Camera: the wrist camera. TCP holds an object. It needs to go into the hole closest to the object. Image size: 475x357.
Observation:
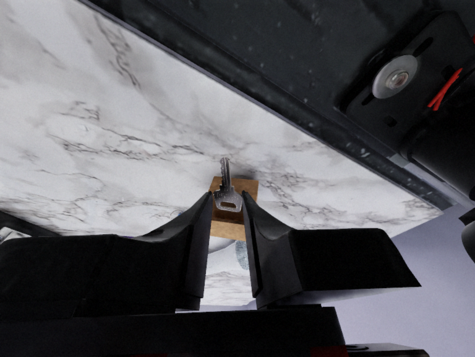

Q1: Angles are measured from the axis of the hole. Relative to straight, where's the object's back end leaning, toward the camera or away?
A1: It's leaning away from the camera.
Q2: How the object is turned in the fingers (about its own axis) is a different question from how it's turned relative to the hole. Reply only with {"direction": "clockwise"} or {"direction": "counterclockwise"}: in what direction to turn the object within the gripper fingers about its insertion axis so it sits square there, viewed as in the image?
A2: {"direction": "counterclockwise"}
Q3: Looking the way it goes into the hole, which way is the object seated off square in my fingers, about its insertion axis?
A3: Clockwise
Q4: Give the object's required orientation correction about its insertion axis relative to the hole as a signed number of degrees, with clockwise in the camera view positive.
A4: -4.8°
